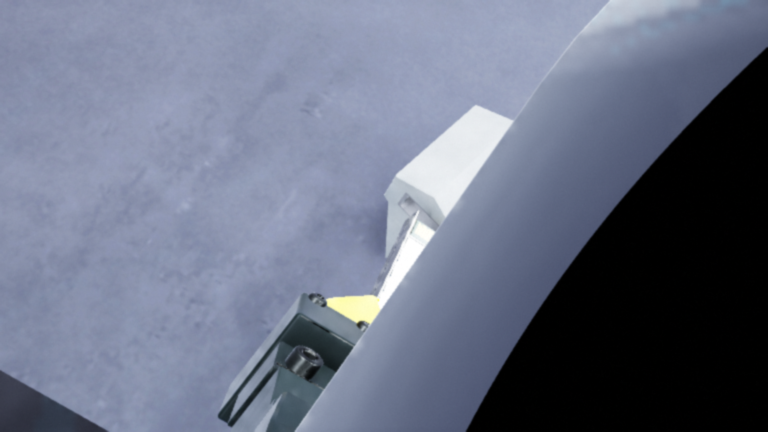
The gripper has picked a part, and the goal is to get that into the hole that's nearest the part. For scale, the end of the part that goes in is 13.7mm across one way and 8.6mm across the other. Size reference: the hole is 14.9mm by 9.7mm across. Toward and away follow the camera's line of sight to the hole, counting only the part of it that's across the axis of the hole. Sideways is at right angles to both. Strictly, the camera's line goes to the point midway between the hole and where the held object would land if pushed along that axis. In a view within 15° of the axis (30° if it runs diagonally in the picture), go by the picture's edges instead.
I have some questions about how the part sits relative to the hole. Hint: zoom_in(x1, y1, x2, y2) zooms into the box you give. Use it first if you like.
zoom_in(350, 170, 500, 320)
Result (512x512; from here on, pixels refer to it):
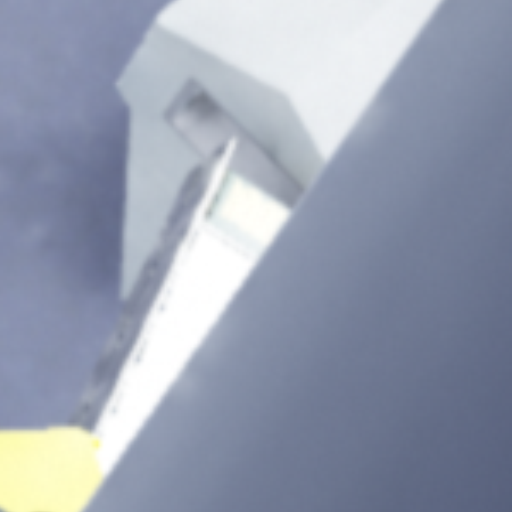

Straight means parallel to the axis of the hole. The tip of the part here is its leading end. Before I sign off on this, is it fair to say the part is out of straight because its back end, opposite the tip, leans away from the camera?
No

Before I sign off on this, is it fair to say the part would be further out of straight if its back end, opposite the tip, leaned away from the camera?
No

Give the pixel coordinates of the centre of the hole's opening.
[236, 157]

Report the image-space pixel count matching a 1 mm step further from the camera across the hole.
4.6

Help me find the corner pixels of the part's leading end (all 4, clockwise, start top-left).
[191, 164], [233, 128], [355, 210], [309, 243]

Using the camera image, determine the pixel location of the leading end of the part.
[272, 187]

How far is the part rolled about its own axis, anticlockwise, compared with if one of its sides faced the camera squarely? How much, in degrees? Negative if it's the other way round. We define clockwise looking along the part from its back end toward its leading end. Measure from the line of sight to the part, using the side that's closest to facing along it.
-17

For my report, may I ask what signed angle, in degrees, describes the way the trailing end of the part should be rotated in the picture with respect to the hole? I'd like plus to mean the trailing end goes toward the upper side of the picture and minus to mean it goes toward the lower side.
+18°

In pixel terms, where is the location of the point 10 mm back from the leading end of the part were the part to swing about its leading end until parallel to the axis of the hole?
[200, 256]

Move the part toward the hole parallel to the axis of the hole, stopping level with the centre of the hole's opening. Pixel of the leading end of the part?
[295, 165]

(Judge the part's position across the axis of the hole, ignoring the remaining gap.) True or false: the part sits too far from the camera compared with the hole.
False

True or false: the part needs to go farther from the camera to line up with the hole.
True

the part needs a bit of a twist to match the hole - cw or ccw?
ccw

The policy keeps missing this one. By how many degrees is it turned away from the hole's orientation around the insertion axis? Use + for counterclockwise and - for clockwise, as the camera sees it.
-8°
